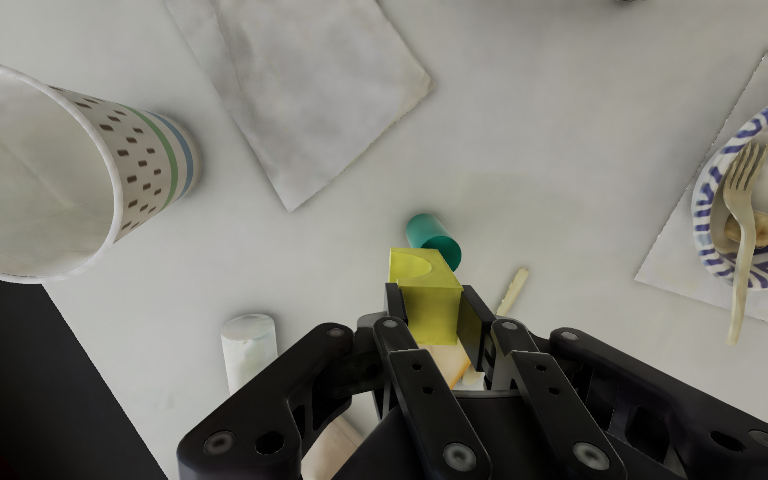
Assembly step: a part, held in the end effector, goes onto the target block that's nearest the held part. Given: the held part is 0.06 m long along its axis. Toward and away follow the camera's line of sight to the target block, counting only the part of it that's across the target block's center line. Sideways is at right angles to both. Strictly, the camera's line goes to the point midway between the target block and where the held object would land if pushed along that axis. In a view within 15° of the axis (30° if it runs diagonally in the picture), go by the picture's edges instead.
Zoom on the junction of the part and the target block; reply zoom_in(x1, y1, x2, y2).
zoom_in(320, 220, 490, 390)
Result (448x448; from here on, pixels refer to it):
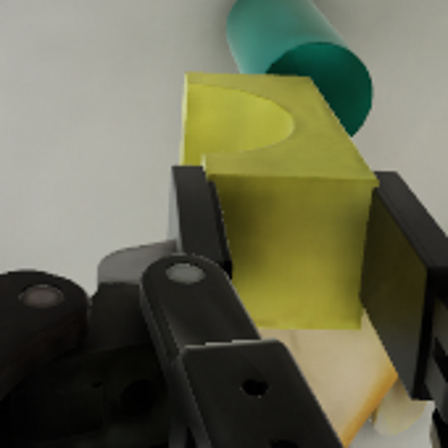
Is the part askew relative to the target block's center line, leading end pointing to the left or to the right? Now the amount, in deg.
0°
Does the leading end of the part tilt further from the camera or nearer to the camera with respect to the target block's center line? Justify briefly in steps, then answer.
If it were straight, the part would be seen about 25° from end-on
It's seen about 22° from end-on
Its rear end leans 25 - 22 = 3° nearer to the camera, so its leading end points further from the camera
Final answer: further
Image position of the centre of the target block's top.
(315, 99)
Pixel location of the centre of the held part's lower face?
(242, 132)
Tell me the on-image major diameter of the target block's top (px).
119 px
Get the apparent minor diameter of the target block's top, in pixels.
108 px
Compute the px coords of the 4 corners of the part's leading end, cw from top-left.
(184, 71), (310, 75), (298, 191), (177, 187)
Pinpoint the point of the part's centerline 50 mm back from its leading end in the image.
(276, 228)
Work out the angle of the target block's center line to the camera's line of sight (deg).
25°
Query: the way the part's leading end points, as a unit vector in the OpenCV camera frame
[-0.05, -0.27, 0.96]
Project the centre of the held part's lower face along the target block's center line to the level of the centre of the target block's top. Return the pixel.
(240, 126)
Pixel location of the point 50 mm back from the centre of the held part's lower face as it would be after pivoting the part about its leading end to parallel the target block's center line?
(284, 238)
